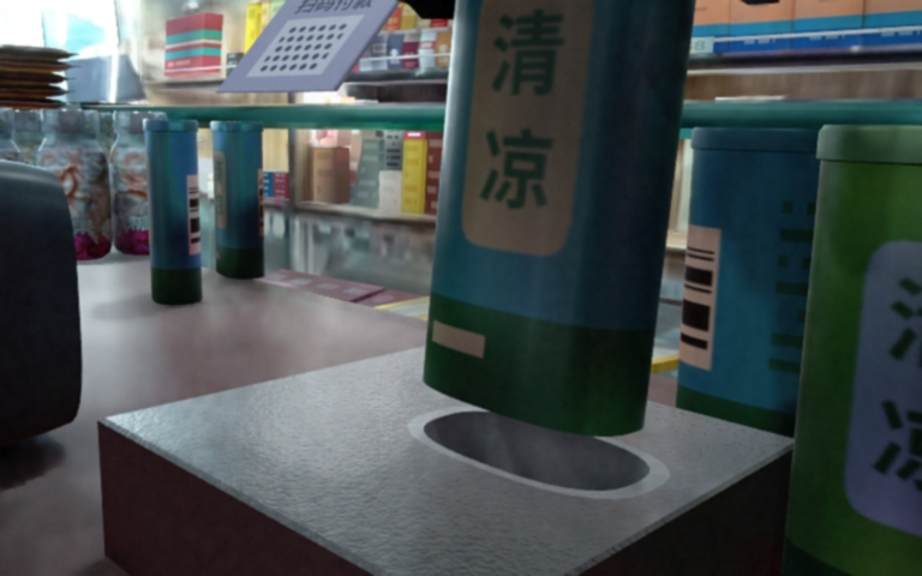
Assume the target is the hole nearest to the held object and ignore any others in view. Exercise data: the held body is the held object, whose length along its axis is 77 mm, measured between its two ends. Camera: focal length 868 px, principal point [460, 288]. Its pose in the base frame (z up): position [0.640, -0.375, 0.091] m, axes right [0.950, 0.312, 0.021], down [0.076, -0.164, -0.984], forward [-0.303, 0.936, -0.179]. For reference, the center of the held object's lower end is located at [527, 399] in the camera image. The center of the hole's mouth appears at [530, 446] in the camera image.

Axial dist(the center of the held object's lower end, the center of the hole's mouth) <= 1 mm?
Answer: No
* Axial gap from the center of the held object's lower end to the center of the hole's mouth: 8.3 mm
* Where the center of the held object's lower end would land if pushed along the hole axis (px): [525, 449]
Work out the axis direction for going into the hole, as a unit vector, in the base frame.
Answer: [0.00, 0.00, -1.00]
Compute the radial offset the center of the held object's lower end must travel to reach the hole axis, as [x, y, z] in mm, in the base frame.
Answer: [0.4, 1.8, 0.0]
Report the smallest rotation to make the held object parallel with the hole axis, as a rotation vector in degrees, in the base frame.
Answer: [4, -3, 0]
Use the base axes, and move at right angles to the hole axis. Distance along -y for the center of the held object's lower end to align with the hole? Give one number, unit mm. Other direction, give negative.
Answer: -1.8
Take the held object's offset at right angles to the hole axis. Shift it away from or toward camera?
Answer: Away
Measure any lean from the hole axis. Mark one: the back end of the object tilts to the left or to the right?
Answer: right
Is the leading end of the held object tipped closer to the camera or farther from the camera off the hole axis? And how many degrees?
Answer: Closer, 3°
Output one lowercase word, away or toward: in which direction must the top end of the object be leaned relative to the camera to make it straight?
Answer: toward
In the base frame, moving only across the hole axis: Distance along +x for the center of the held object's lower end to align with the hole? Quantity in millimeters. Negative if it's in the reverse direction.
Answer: +0.4
